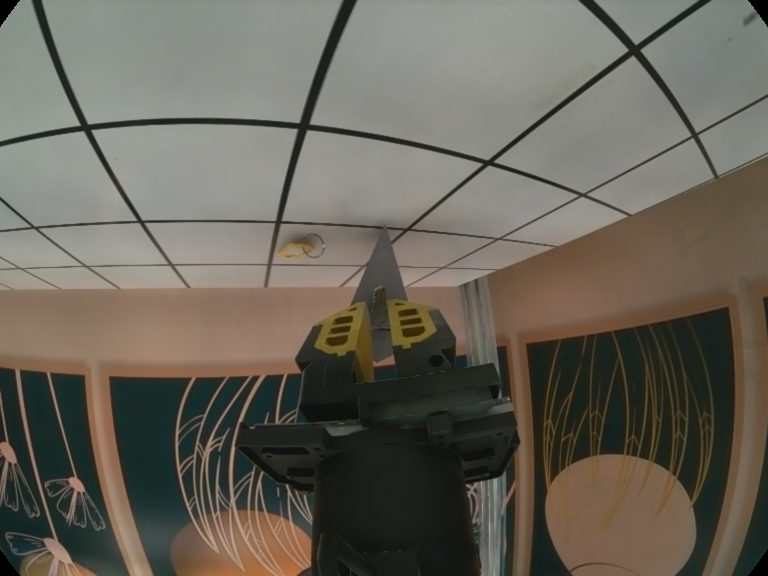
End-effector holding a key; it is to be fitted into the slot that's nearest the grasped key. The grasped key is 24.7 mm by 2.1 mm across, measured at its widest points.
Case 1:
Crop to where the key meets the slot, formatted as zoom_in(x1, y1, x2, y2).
zoom_in(330, 260, 430, 360)
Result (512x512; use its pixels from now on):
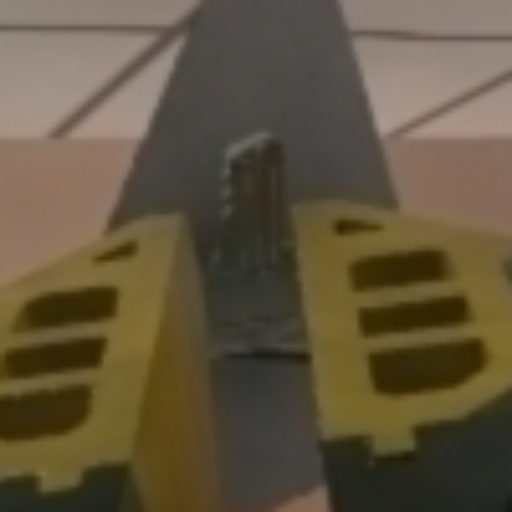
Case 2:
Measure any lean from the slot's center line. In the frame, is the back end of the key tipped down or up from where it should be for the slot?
up
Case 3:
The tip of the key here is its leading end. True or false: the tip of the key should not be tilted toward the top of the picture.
False
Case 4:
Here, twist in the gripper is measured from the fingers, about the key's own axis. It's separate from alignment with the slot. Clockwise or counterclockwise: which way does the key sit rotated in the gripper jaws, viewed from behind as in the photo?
Counterclockwise
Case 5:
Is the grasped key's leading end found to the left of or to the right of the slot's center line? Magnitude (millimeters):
right, 0.1 mm
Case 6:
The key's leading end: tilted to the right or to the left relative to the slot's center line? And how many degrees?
right, 1°
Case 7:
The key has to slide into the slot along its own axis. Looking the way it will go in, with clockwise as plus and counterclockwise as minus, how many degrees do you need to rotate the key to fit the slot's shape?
+14°
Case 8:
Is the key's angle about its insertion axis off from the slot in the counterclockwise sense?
Yes.
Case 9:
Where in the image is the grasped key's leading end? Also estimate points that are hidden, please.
(253, 344)
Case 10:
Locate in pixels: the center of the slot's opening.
(252, 343)
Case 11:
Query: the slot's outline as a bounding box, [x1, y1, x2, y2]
[151, 322, 353, 364]
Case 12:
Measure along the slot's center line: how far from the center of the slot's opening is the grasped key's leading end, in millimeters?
Can't tell exactly from nearly end-on: roughly 0 to 14 mm. A look from the side would help.
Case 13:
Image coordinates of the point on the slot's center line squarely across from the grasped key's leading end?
(252, 340)
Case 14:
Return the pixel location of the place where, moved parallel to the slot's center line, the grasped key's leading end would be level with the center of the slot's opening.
(252, 347)
